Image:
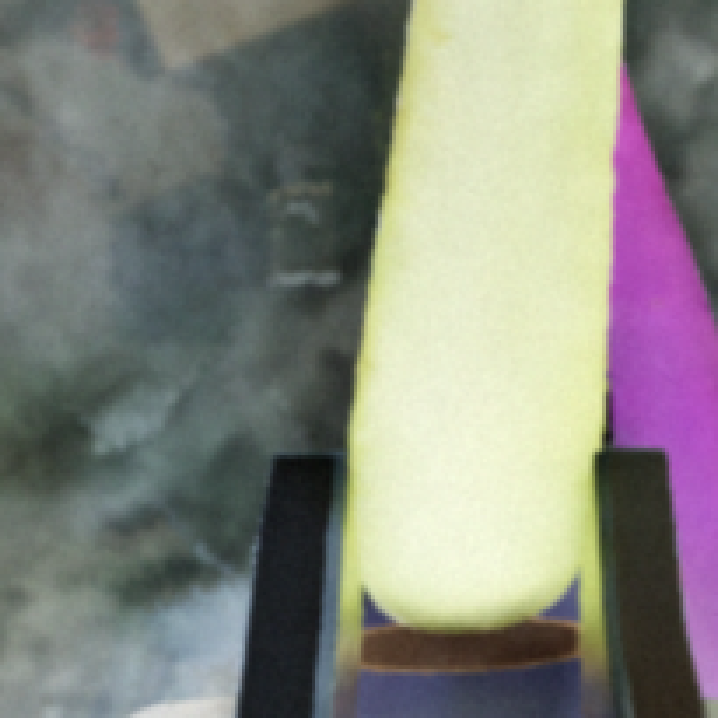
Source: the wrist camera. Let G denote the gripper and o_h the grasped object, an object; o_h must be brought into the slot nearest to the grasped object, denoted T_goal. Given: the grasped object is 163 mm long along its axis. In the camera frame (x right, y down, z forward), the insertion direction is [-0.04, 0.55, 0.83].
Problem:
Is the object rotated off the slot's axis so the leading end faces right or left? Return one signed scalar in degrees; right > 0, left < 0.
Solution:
1
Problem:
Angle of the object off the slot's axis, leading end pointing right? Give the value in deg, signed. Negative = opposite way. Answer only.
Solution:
1
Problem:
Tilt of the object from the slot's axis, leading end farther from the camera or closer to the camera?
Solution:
Closer
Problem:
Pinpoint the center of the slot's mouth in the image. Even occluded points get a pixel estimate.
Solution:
(466, 644)
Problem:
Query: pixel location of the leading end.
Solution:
(466, 627)
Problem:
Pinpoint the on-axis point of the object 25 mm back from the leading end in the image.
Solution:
(474, 463)
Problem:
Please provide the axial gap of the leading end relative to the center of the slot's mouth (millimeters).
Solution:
3.4
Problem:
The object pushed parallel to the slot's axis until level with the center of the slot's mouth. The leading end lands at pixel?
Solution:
(464, 644)
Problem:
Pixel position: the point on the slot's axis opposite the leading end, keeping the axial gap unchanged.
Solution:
(468, 627)
